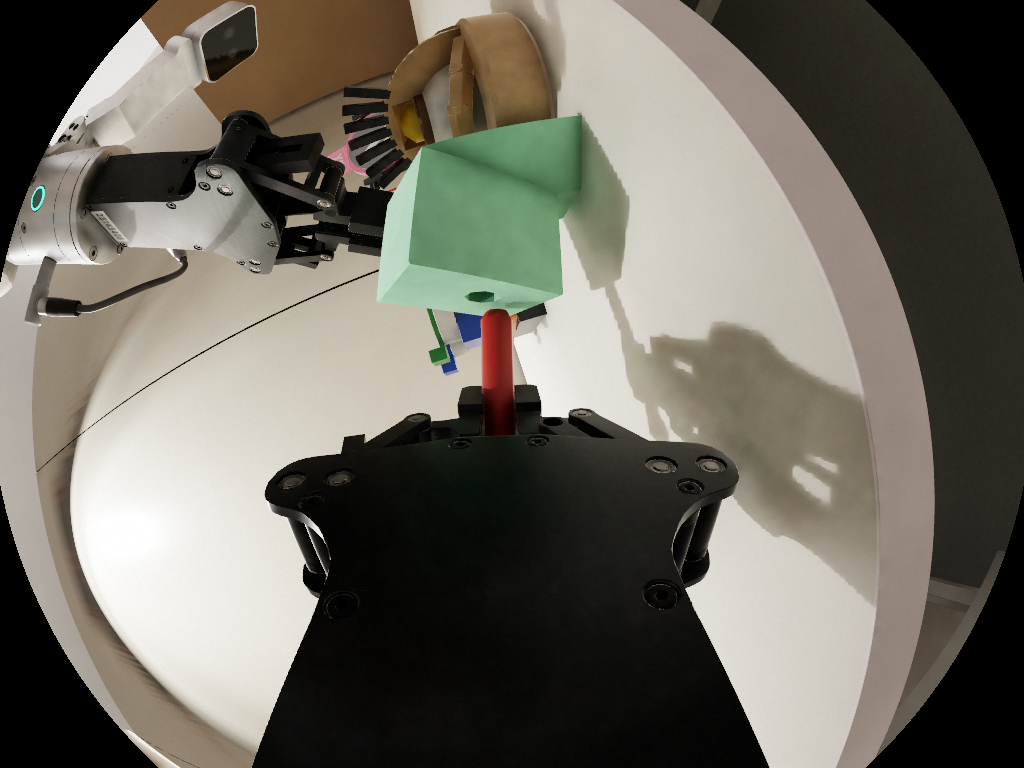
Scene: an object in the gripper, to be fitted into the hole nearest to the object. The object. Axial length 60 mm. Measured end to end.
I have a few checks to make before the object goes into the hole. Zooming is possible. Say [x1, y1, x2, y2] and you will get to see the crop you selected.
[390, 240, 560, 410]
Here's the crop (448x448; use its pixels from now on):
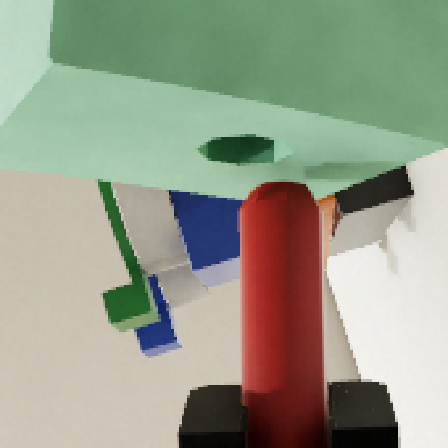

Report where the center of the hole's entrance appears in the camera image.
[244, 150]

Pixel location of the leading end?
[280, 188]

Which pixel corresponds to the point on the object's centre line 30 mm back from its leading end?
[285, 421]

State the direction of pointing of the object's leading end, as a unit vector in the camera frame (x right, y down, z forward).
[-0.03, -1.00, 0.10]

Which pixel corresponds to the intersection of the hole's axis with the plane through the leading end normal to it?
[244, 167]

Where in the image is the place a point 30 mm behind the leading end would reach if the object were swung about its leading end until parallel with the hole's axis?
[281, 422]

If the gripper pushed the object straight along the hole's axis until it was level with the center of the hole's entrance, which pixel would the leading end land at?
[280, 172]

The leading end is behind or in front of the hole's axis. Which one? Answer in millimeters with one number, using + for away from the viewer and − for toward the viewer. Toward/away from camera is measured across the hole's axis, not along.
+9.0

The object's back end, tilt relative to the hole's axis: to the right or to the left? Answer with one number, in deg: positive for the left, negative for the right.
-1
